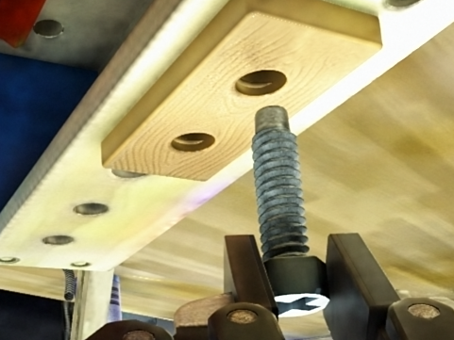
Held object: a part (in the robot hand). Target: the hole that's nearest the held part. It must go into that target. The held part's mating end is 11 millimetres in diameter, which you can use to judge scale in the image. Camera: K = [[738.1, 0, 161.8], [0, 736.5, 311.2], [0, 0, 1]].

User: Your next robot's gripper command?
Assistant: Tilt the part's tail end 3.4° to the far side, pivoting on its leading end. Shift the part 0.0016 m left and 0.0055 m to the far side. Then guide it straight in.
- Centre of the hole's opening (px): [261, 84]
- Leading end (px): [270, 112]
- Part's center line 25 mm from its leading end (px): [280, 204]
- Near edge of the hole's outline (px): [259, 70]
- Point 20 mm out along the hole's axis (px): [268, 154]
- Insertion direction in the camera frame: [-0.07, -0.97, 0.22]
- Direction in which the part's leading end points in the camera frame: [-0.05, -0.96, 0.27]
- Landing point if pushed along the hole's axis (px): [266, 72]
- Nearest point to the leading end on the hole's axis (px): [265, 123]
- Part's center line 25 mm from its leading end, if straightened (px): [281, 206]
